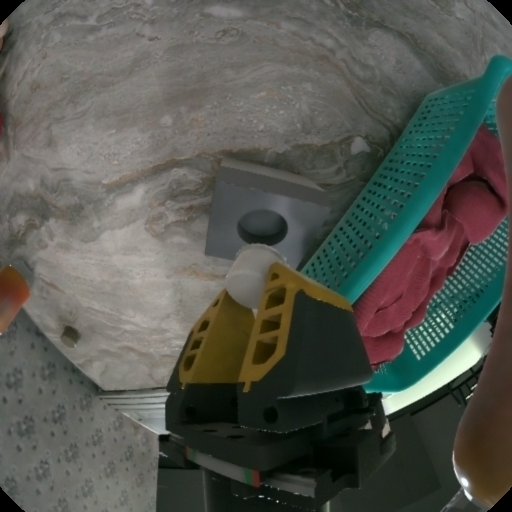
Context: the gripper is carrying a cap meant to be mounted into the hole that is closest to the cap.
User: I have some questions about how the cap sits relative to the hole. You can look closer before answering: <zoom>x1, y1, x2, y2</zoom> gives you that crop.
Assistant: <zoom>180, 160, 340, 320</zoom>
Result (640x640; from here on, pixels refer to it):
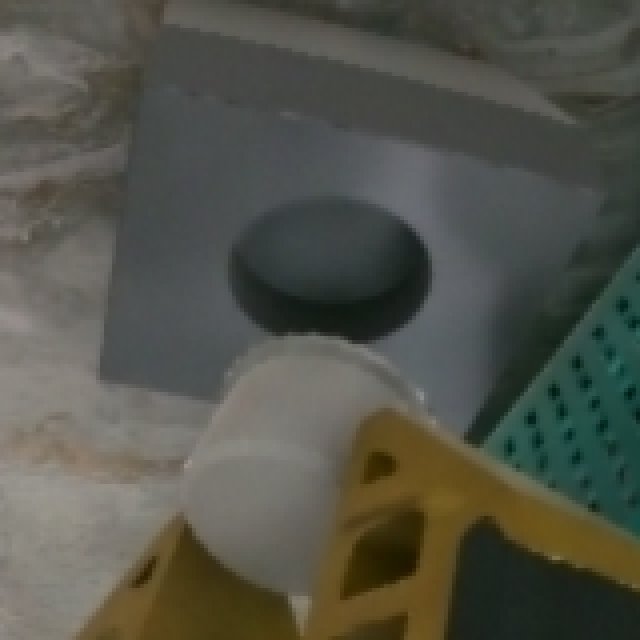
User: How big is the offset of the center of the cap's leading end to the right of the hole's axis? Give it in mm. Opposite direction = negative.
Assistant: 0.5
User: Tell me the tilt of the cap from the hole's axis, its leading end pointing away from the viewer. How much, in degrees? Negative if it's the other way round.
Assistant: 9
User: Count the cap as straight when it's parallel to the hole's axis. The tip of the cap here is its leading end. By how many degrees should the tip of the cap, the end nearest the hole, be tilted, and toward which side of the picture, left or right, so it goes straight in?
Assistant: 15° to the left
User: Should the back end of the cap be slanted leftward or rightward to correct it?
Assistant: It should be slanted rightward.
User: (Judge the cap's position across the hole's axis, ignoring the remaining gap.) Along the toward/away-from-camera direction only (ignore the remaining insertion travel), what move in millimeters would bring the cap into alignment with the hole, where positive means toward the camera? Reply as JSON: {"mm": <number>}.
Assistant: {"mm": -6.8}
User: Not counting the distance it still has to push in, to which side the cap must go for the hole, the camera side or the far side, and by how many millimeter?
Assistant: To the far side, 6.8 mm.
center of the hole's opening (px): [329, 277]
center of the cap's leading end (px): [328, 426]
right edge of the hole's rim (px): [432, 281]
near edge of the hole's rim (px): [331, 195]
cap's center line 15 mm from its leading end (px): [296, 499]
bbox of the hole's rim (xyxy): [227, 196, 432, 348]
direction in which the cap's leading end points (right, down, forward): [0.30, -0.62, 0.73]
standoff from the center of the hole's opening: 39.0 mm
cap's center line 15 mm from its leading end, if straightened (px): [325, 513]
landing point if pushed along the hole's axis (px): [333, 248]
